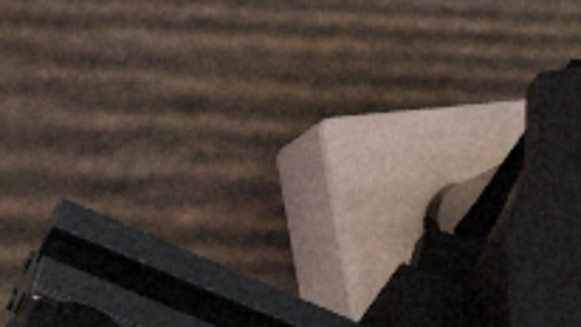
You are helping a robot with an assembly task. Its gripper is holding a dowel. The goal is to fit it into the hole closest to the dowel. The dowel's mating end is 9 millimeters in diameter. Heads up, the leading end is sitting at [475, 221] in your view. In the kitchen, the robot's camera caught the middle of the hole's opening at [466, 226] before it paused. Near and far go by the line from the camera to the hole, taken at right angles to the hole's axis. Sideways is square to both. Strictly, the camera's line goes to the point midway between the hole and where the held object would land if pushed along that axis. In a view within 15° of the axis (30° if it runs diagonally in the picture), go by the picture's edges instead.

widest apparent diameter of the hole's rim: 89 px
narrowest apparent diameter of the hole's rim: 78 px
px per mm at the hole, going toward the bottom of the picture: 8.9
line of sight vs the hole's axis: 27°
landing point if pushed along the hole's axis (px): [463, 226]
